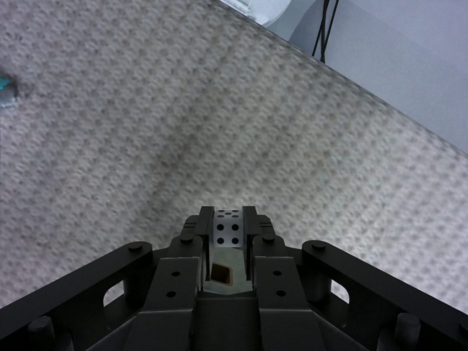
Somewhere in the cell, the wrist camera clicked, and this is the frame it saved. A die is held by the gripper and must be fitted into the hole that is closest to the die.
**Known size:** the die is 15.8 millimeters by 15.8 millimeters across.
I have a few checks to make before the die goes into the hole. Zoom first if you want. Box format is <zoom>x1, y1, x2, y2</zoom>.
<zoom>170, 200, 310, 340</zoom>
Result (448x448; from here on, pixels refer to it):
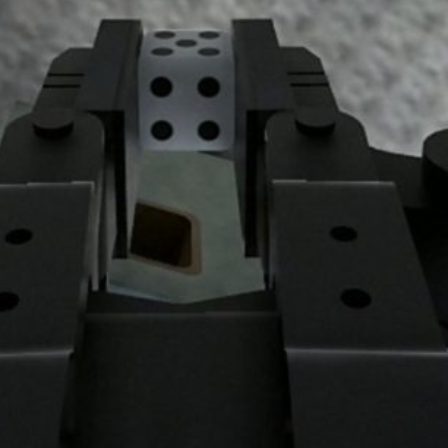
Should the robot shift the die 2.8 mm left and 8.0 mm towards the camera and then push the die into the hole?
Not yet. That move goes the wrong way. Tilt the die's rear end 17° right and 8° away from the camera, pivoting on its leading end. Shift the die 2.8 mm left and 8.0 mm away from the camera. Then push it straight in.
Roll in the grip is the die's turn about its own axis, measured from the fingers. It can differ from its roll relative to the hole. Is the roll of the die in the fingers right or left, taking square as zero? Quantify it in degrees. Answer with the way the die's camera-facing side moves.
left, 1°
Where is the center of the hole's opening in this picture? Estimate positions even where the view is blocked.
[139, 227]
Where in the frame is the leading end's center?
[186, 131]
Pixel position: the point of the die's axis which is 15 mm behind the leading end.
[186, 47]
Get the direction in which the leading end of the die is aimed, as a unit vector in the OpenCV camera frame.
[0.00, 0.97, 0.24]
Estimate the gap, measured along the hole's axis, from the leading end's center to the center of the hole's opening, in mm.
22.7 mm
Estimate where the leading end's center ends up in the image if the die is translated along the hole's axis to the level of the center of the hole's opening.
[147, 253]
